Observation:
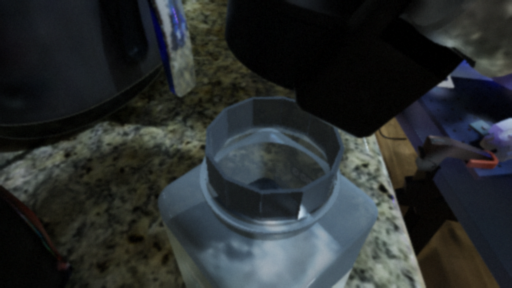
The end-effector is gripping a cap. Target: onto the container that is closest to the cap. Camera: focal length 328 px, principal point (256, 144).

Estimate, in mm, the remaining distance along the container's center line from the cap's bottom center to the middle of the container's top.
34.1 mm

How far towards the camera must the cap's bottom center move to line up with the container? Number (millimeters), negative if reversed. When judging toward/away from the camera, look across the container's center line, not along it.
7.2

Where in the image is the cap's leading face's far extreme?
(320, 5)

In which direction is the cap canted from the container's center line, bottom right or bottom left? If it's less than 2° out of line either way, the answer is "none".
Left

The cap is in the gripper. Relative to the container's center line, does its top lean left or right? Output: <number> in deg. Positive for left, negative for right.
-6

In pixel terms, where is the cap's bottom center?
(319, 42)

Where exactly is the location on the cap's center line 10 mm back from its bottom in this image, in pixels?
(328, 9)

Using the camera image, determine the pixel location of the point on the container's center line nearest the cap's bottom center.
(279, 51)

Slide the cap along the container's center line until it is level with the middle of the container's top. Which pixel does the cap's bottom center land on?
(305, 128)

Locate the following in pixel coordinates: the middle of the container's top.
(273, 138)

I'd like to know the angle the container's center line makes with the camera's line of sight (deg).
46°
